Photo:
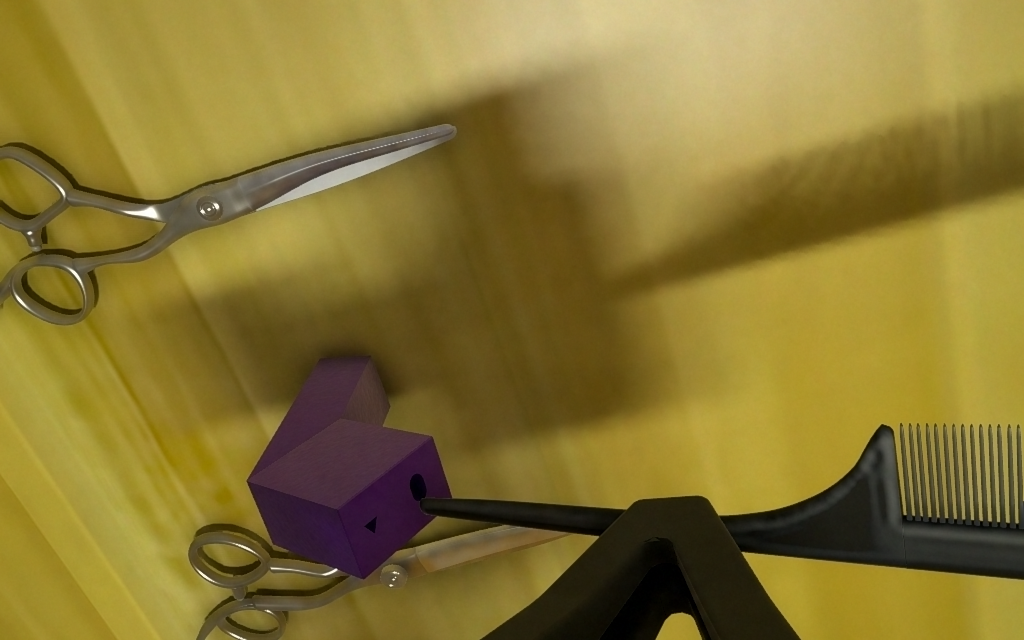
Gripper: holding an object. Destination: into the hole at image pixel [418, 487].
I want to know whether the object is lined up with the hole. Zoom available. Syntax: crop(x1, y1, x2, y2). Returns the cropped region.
crop(260, 380, 520, 640)
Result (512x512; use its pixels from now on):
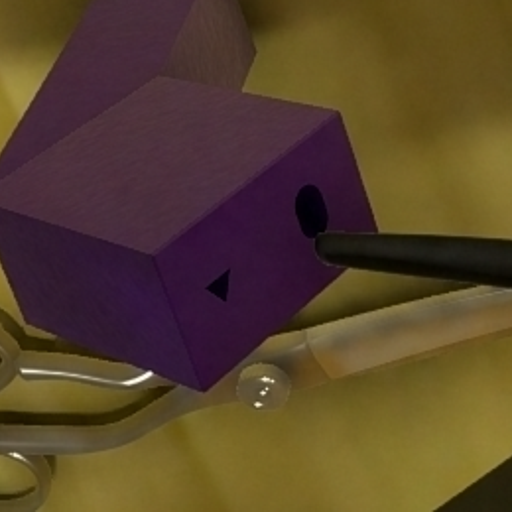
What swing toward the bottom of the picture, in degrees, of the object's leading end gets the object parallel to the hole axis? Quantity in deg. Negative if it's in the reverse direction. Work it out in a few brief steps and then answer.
Leading end at [316, 247]
20 mm back along its center line: [461, 260]
If it were straight, that would be at [442, 282]
The difference has a component of 26.6 px toward the top of the picture
At about 9.38 px/mm, that's 26.6 / 9.38 = 2.8 mm
Its rear end leans asin(2.8 / 20) = 8° that way, so its leading end points toward the bottom of the picture
So: -8
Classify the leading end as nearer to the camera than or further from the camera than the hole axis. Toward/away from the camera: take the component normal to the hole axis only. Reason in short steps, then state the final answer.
Leading end at [316, 247], hole at [311, 212]
Gap along the axis ≈ 9.3 mm
Pushed straight in, it lands at [263, 233]
Its miss has a component of 40.5 px nearer to the camera
Scale that way ≈ 5.87 px/mm
Offset = 40.5 / 5.87 = 6.9 mm
So: Nearer
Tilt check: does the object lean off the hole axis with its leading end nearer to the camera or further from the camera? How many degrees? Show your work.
If it were straight, the object would be seen about 45° from end-on
It's seen about 54° from end-on
Its rear end leans 54 - 45 = 9° further from the camera, so its leading end points nearer to the camera
So: 9° nearer
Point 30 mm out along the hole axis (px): [494, 259]
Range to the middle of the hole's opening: 20.4 cm
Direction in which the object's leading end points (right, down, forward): [-0.86, 0.05, 0.51]
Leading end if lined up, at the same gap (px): [364, 225]
